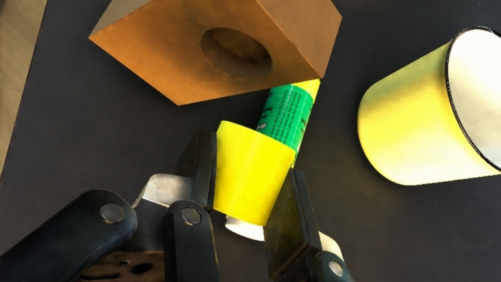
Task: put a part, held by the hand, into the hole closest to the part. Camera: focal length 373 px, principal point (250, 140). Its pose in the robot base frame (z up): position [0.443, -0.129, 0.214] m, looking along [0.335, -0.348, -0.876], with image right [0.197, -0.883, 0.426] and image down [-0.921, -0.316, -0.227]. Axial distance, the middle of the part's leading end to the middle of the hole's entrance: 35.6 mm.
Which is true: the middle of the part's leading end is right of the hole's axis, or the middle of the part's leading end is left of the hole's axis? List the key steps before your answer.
Leading end at (258, 136), hole at (235, 55)
Gap along the axis ≈ 35.6 mm
Pushed straight in, it lands at (285, 62)
Its miss has a component of 48.8 px right
Scale that way ≈ 2.38 px/mm
Offset = 48.8 / 2.38 = 20.5 mm
So: right
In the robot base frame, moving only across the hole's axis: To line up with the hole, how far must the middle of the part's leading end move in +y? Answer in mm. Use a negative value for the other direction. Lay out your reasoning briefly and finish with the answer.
Move right ≈ -20.5 mm, along [-0.14, -0.96, 0.26]
Move away from the camera ≈ 9.3 mm, along [-0.04, -0.26, -0.97]
y: -20.5 × -0.96 + 9.3 × -0.26 = 17.3 mm
So: 17.3
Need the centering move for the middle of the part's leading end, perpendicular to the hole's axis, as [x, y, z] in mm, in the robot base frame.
[2.5, 17.2, -14.3]
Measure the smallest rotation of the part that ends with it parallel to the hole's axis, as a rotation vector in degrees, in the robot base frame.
[3, 17, -3]
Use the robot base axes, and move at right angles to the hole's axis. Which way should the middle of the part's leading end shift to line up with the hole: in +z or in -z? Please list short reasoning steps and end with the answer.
Move right ≈ -20.5 mm, along [-0.14, -0.96, 0.26]
Move away from the camera ≈ 9.3 mm, along [-0.04, -0.26, -0.97]
z: -20.5 × 0.26 + 9.3 × -0.97 = -14.4 mm
So: -z
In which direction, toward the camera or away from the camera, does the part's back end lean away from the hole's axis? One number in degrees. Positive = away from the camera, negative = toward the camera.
18
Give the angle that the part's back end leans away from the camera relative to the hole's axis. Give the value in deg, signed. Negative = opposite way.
18
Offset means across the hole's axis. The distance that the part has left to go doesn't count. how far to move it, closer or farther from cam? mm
farther, 9.3 mm
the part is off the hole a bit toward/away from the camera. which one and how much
toward, 9.3 mm
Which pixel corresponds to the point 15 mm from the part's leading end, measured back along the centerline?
(242, 174)
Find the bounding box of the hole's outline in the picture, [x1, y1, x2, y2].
[200, 27, 272, 79]
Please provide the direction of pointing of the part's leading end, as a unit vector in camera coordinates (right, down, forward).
[0.39, -0.92, 0.08]
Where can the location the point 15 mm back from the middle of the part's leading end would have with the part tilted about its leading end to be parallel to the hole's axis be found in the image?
(245, 173)
